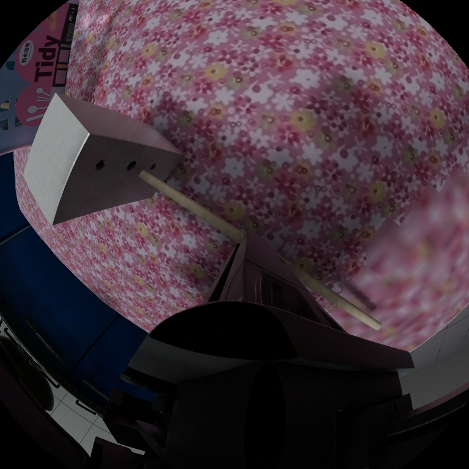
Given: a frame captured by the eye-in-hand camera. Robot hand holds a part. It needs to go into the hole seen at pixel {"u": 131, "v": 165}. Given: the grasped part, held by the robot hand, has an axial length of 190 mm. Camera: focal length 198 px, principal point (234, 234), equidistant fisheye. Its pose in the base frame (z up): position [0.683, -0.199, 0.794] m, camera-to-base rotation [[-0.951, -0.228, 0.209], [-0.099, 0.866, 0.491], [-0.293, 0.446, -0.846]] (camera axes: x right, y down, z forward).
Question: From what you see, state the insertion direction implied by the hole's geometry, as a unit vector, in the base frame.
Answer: [0.81, -0.58, 0.00]
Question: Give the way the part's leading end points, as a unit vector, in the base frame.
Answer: [0.88, -0.46, 0.14]
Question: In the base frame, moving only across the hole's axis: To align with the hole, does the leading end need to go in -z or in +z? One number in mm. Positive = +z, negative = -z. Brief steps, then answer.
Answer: Move down in the image ≈ 1.0 mm, along [0.46, 0.64, 0.62]
Move away from the camera ≈ -7.4 mm, along [0.36, 0.50, -0.79]
z: 1.0 × 0.62 + -7.4 × -0.79 = 6.5 mm
Answer: 6.5
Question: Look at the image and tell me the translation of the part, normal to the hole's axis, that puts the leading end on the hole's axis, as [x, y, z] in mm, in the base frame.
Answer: [-2.2, -3.0, 6.5]
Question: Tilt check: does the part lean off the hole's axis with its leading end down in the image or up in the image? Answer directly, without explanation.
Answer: down
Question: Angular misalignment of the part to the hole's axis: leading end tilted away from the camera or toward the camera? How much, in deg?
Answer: toward, 1°
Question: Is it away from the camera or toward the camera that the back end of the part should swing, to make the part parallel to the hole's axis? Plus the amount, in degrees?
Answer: toward, 1°
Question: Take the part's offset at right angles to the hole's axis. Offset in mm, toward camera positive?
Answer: -7.4 mm
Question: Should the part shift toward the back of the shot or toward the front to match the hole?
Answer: Toward the front
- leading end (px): (141, 173)
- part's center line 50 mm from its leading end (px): (227, 228)
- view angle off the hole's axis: 61°
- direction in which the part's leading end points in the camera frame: [-0.83, -0.54, -0.16]
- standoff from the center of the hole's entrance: 3.2 mm
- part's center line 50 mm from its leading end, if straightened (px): (215, 245)
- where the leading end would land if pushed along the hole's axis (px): (137, 169)
